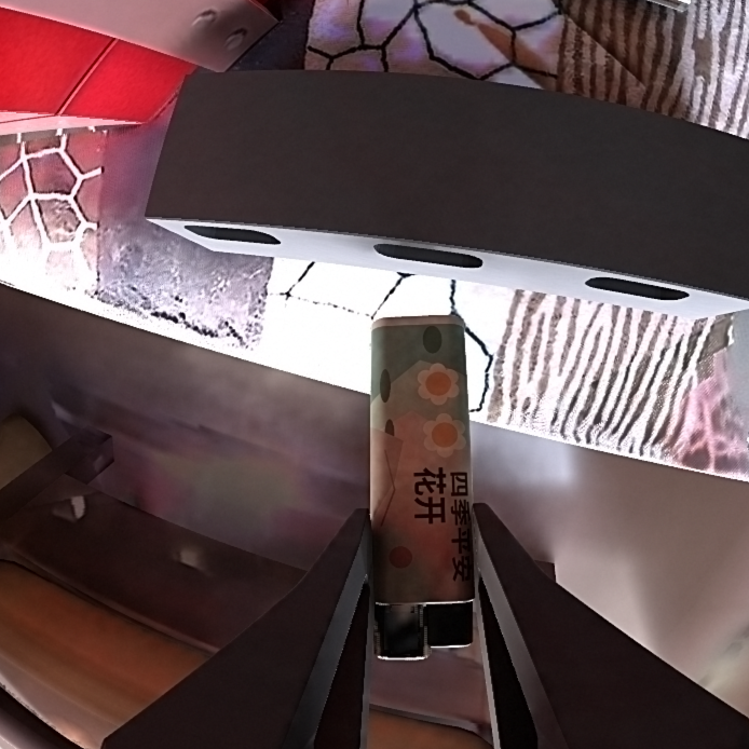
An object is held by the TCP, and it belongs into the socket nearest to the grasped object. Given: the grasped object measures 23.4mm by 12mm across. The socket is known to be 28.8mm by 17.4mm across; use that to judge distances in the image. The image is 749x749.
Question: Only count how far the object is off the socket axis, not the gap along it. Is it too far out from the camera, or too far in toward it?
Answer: Too far in toward the camera, 3 mm.
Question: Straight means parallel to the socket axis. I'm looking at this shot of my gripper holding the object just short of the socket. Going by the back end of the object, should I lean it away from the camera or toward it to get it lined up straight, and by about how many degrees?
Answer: Away from the camera, 20°
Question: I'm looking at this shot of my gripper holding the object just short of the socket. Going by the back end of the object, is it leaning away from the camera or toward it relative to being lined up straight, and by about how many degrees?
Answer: Toward the camera, 20°
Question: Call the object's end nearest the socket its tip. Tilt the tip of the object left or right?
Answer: Right
